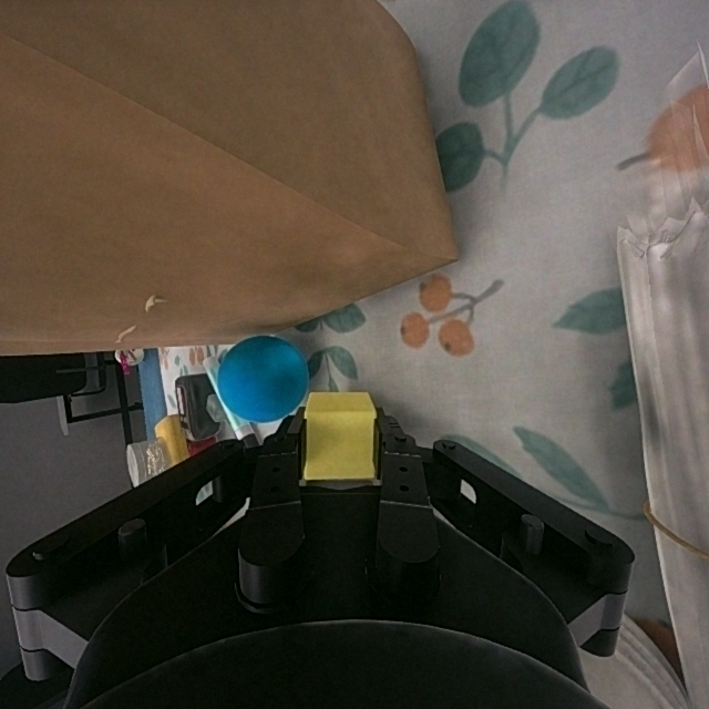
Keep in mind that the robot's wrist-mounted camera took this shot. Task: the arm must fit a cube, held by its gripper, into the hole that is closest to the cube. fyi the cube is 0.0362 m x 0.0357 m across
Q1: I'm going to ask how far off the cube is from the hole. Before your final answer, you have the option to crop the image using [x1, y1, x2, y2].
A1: [260, 360, 470, 570]
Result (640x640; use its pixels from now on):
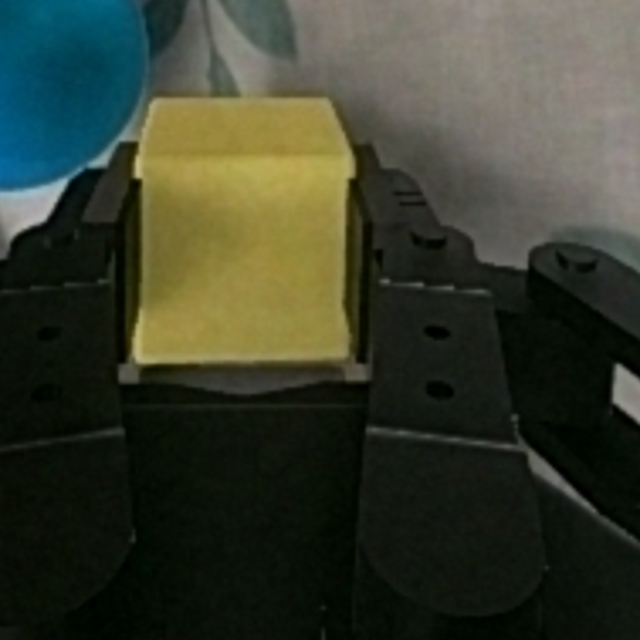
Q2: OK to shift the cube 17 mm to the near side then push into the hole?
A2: Not yet. Turn the cube 2° clockwise, as seen from its rear end. Then make that move, and guide it straight in.
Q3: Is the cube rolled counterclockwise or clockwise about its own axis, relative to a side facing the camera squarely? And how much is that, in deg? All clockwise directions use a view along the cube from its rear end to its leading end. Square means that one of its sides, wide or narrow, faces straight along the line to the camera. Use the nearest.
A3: counterclockwise, 2°
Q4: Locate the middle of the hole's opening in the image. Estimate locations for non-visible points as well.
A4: [241, 433]
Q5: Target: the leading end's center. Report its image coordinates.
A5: [240, 308]
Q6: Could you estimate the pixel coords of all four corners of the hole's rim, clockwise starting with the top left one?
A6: [141, 365], [342, 365], [371, 522], [105, 524]
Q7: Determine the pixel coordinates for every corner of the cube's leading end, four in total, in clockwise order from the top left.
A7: [151, 264], [324, 261], [351, 362], [132, 368]
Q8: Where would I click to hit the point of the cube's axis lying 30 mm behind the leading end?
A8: [243, 155]
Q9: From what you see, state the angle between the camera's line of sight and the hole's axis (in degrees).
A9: 53°
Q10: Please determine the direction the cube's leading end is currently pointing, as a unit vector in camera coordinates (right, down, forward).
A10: [-0.02, 0.99, 0.14]
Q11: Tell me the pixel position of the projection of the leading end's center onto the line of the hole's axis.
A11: [242, 362]
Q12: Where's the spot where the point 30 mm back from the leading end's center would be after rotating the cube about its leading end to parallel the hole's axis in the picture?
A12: [243, 155]
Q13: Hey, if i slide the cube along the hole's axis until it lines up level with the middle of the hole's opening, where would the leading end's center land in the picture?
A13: [239, 371]
